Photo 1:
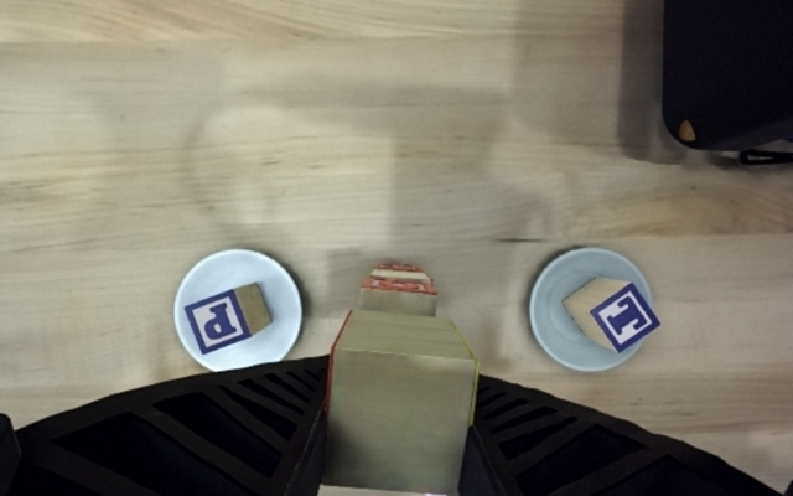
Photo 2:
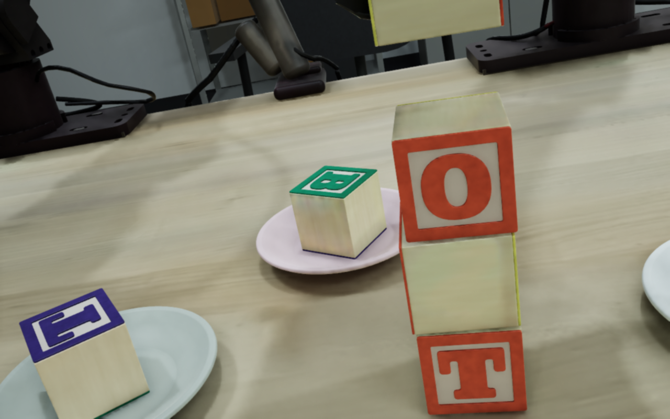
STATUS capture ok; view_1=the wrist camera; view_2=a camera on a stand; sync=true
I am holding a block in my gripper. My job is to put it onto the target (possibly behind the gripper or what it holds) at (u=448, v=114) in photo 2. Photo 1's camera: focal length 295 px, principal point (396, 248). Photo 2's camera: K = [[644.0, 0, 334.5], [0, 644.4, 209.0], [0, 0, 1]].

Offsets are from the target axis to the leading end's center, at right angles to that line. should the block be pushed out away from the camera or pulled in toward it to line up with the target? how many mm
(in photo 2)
pulled in toward the camera, 3.2 mm
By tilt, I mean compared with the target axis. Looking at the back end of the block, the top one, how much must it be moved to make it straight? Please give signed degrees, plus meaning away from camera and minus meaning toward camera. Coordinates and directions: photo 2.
-3°
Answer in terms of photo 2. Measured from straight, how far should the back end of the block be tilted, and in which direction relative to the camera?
3°, toward the camera
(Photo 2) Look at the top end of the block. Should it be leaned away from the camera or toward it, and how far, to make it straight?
Toward the camera, 3 degrees
